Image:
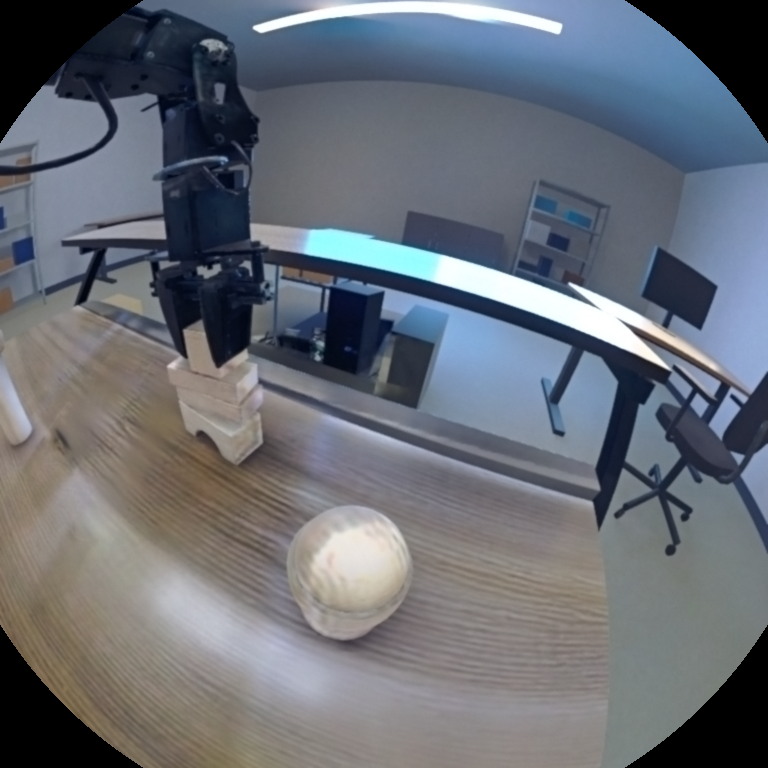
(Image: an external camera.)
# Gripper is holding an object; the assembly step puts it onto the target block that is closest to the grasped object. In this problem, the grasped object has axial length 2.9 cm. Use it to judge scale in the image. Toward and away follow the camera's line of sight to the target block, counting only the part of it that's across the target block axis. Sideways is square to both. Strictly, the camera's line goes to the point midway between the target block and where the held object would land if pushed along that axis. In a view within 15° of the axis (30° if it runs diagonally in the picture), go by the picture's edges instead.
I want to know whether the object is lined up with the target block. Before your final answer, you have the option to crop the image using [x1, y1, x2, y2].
[140, 290, 330, 480]
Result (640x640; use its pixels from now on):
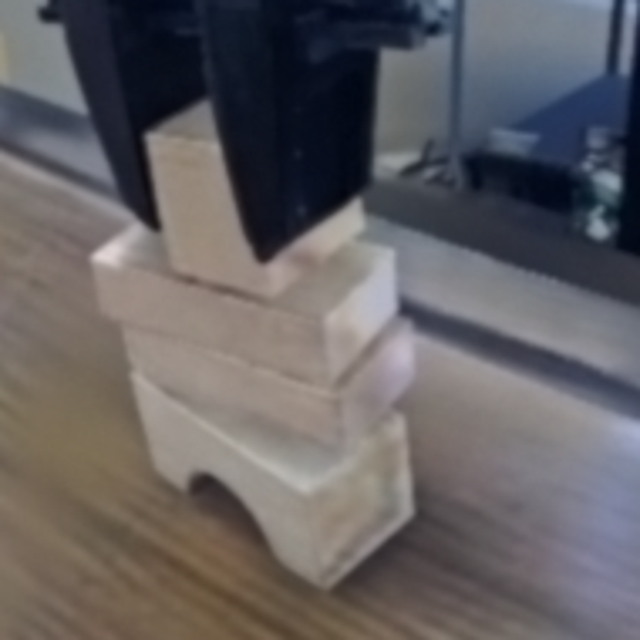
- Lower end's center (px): [268, 250]
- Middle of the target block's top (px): [237, 252]
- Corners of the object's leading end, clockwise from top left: [172, 272], [264, 208], [365, 229], [273, 299]
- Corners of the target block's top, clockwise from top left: [88, 256], [171, 195], [395, 248], [322, 323]
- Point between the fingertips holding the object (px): [247, 210]
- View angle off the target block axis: 61°
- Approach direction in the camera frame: [-0.17, 0.83, 0.53]
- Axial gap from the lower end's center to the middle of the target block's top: 4.1 mm
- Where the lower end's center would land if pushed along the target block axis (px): [270, 268]
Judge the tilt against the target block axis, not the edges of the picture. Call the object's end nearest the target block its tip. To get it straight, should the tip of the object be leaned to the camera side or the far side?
Lean it 4° to the far side.
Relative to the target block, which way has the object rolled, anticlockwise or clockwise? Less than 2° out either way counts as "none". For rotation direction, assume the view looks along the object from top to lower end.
Clockwise
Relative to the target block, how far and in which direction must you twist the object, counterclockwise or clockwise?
Twist it 8° counterclockwise.
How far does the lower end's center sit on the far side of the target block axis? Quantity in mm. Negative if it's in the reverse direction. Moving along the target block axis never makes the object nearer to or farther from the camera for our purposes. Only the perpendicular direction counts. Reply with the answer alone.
-8.3
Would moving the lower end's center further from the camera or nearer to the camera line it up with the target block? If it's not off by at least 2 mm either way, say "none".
Further
